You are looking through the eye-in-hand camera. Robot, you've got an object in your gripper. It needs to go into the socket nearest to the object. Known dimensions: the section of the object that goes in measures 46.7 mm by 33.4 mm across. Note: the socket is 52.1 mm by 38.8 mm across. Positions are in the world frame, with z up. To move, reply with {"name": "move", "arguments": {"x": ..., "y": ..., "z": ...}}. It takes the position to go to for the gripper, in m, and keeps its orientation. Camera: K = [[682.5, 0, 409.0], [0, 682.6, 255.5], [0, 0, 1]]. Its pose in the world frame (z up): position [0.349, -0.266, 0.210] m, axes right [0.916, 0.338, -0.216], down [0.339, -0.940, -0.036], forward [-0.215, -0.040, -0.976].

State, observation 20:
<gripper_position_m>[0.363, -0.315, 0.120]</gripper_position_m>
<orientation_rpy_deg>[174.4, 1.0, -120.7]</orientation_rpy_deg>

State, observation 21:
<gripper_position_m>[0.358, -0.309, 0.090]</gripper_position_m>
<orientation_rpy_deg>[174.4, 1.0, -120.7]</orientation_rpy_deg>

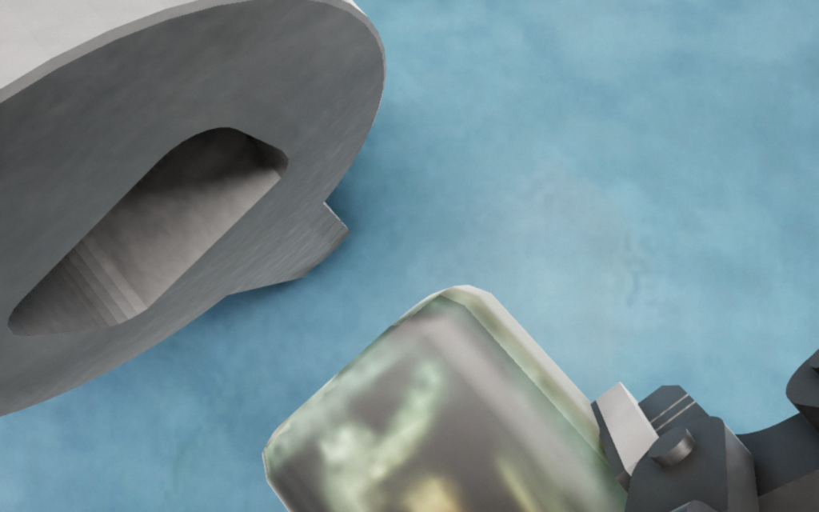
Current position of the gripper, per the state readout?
[0.358, -0.309, 0.090]

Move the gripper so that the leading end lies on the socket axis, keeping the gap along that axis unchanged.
{"name": "move", "arguments": {"x": 0.351, "y": -0.322, "z": 0.093}}

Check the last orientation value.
[174.4, 1.0, -120.7]
